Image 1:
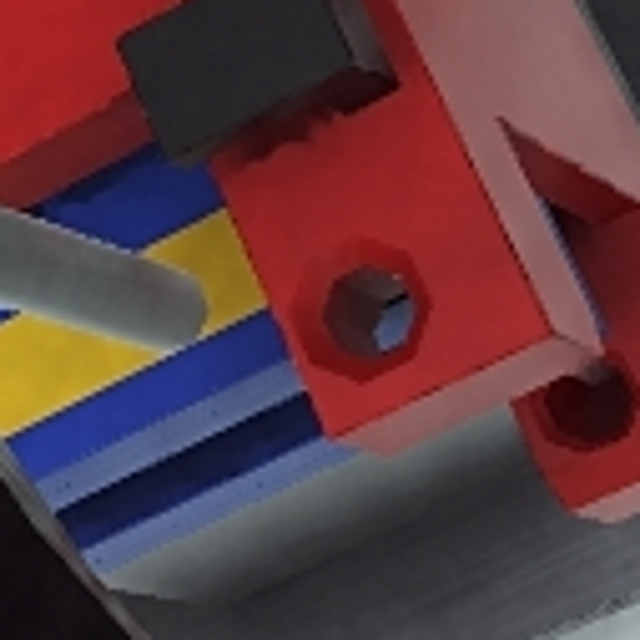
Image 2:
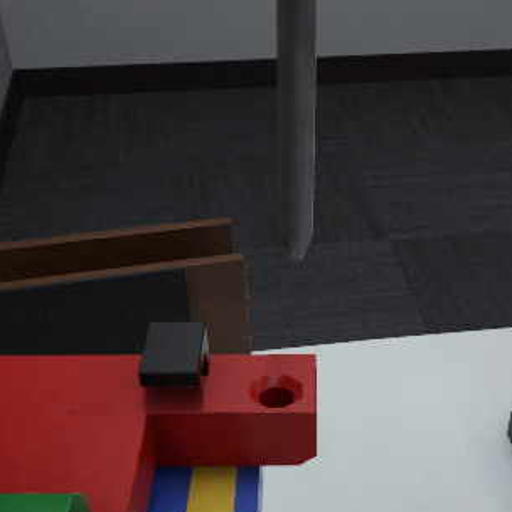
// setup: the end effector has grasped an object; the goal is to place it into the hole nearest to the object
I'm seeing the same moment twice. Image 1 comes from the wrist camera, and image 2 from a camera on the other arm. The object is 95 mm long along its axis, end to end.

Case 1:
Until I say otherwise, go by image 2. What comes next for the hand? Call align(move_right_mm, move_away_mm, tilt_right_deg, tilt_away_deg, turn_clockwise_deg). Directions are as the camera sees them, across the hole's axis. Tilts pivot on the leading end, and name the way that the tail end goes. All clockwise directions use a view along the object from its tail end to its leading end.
align(-5.0, 2.3, -2, -1, 0)
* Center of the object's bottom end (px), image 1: x=194, y=317
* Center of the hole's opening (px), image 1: x=359, y=308
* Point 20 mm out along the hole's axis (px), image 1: x=263, y=270
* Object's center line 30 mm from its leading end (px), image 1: x=15, y=261
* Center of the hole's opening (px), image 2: x=276, y=390
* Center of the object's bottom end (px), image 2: x=296, y=258
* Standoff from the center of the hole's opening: 33.3 mm
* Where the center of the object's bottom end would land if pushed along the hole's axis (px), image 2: x=299, y=396
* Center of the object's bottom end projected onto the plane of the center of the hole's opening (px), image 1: x=361, y=376
